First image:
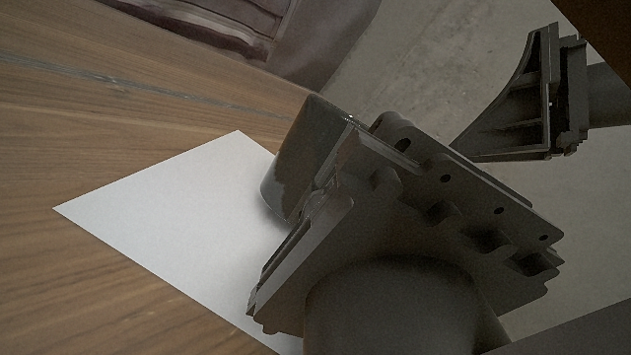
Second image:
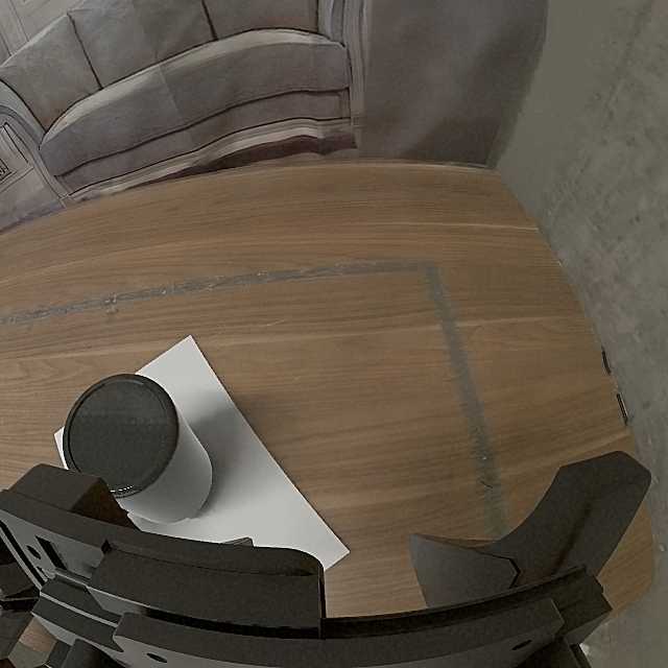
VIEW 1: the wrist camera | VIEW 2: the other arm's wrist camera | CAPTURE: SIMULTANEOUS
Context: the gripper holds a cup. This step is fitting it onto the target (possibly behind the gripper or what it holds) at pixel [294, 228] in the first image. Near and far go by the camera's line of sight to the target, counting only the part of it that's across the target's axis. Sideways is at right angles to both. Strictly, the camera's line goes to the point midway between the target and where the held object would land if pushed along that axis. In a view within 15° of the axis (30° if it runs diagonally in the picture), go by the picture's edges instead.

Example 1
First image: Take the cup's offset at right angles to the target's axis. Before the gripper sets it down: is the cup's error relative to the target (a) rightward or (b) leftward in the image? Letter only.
b

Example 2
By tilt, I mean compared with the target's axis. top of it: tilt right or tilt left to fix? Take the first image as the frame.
right

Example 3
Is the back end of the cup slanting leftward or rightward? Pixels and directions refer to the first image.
It slants leftward.

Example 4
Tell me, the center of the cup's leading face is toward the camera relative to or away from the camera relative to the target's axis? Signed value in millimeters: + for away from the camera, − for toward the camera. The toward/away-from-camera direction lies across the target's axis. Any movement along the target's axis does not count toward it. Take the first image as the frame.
13.7

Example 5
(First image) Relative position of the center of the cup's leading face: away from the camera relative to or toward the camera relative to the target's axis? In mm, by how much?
Away, 13.7 mm

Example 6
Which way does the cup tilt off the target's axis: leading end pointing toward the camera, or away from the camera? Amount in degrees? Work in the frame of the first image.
Toward, 9°
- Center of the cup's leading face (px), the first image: (298, 203)
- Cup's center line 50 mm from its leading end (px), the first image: (322, 165)
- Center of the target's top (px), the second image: (168, 495)
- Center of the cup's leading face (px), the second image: (165, 475)
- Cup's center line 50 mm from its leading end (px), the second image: (144, 457)
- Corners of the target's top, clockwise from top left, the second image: (54, 434), (190, 334), (350, 551), (169, 661)
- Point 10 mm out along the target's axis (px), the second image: (163, 494)
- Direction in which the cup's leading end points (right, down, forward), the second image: [-0.10, 0.63, 0.77]
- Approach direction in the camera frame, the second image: [-0.01, 0.50, 0.86]
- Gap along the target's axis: 20.0 mm
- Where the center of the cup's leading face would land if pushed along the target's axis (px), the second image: (174, 477)
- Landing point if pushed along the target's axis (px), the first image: (290, 215)

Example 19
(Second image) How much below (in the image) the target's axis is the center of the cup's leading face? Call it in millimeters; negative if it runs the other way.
-18.3

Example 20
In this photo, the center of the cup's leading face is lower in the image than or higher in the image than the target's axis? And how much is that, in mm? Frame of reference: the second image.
Higher, 18.3 mm
